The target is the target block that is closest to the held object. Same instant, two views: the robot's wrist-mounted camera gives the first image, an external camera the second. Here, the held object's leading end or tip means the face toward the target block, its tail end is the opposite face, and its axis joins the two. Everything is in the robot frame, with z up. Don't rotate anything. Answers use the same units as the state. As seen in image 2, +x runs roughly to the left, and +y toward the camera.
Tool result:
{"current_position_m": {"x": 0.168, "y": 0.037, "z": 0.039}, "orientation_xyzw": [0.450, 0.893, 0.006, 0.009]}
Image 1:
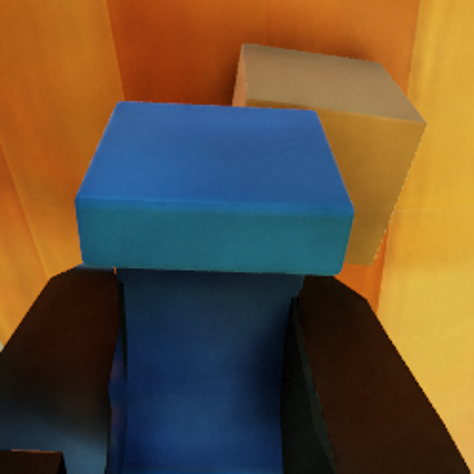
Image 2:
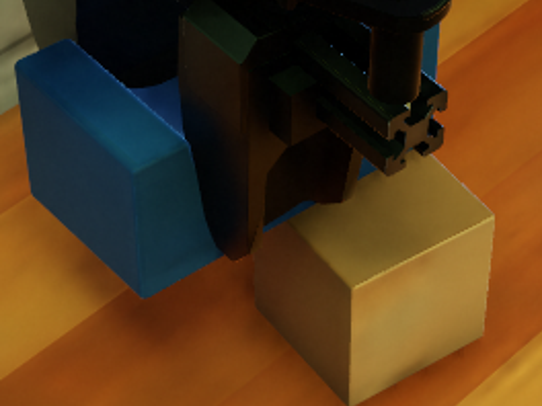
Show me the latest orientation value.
[0.450, 0.893, 0.006, 0.009]

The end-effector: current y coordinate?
0.037 m

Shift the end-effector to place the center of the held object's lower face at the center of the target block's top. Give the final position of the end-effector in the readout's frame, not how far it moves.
{"x": 0.146, "y": 0.042, "z": 0.036}
